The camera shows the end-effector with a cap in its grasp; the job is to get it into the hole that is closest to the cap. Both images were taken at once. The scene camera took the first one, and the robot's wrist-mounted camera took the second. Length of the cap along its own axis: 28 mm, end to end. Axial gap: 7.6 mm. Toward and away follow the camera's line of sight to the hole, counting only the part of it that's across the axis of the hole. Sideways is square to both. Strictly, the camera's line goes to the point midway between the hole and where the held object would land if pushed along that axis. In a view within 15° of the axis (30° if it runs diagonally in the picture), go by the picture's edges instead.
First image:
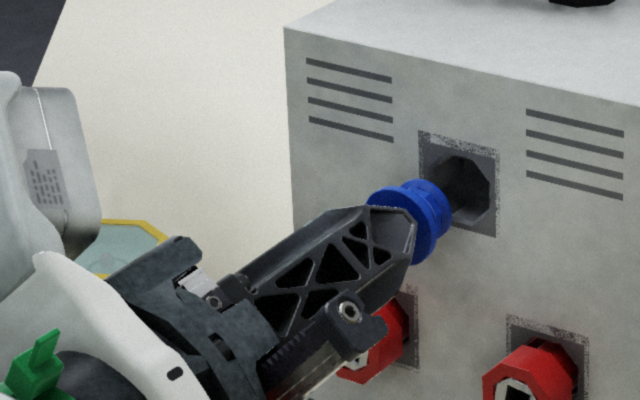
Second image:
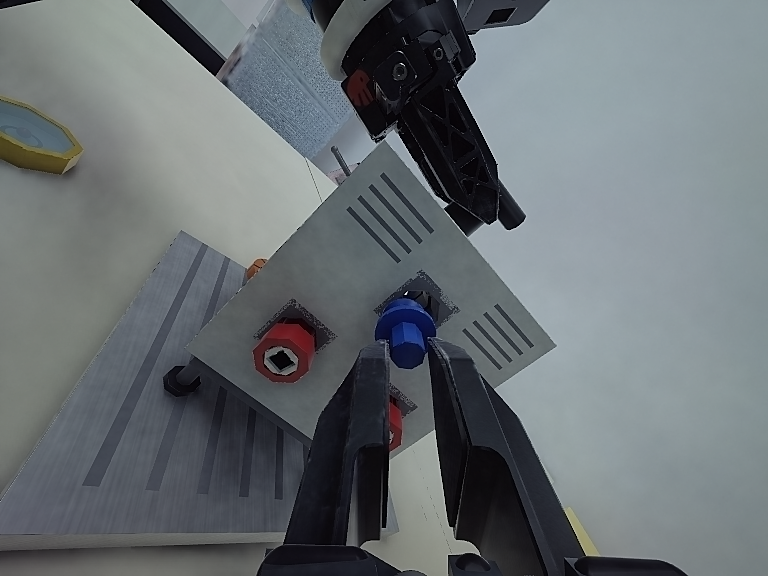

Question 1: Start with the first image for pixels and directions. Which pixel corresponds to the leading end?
[428, 205]
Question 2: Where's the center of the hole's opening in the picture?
[459, 188]
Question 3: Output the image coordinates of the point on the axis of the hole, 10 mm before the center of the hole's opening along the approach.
[439, 201]
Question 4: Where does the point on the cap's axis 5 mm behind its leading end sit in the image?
[418, 212]
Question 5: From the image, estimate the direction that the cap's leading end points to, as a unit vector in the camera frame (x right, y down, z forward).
[0.59, -0.39, 0.71]
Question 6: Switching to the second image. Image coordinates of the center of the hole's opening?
[415, 311]
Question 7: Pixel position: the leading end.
[403, 315]
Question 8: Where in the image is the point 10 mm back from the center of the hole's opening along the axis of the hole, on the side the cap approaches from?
[418, 321]
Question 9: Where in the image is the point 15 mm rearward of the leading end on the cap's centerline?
[405, 334]
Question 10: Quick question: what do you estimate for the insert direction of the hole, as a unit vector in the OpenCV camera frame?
[-0.01, -0.36, 0.93]
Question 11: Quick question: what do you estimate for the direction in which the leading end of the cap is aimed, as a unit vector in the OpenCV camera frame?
[0.00, -0.38, 0.92]
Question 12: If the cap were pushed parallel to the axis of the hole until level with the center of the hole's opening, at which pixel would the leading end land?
[401, 308]
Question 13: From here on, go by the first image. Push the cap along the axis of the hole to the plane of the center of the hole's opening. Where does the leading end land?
[444, 196]
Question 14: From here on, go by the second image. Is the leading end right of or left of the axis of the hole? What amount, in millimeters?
5.7 mm left
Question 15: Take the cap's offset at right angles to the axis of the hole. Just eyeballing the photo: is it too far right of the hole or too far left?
It's too far left.
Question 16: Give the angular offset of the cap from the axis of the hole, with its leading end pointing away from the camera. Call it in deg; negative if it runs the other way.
-1
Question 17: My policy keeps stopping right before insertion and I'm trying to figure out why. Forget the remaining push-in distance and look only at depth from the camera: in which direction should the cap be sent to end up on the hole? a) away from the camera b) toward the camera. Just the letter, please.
a
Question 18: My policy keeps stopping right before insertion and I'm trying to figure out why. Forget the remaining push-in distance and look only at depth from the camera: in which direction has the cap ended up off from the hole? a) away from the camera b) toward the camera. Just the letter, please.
b
